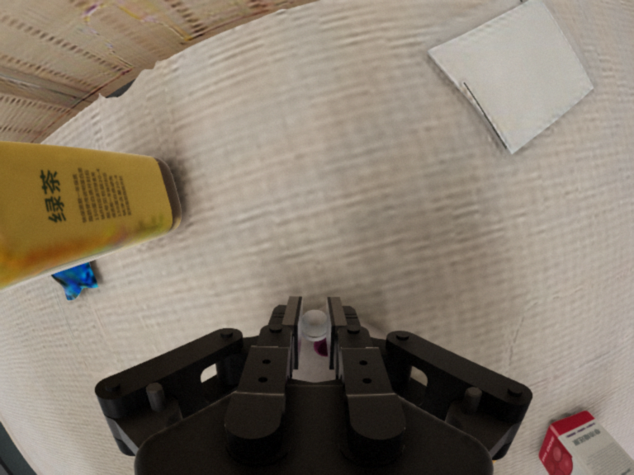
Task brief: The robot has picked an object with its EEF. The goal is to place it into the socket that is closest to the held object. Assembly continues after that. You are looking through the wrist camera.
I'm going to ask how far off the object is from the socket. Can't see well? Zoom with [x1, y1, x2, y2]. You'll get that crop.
[280, 300, 380, 400]
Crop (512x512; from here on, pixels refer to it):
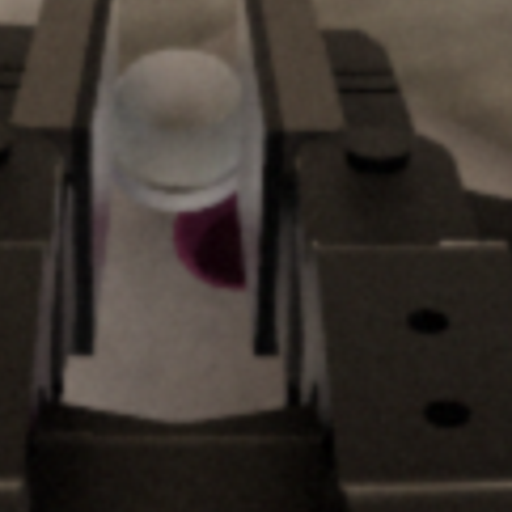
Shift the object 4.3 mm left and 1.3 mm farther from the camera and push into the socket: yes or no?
No. That move goes the wrong way. Tilt the object's tail end 17° left and 5° closer to the camera, pivoting on its leading end. Shift the object 4.3 mm right and 1.3 mm farther from the camera. Then slide it straight in.
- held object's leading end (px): (177, 162)
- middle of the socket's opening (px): (248, 225)
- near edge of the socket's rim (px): (270, 277)
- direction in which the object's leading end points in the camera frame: [-0.02, 0.88, 0.47]
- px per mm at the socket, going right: 9.0
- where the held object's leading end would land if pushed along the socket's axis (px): (215, 249)
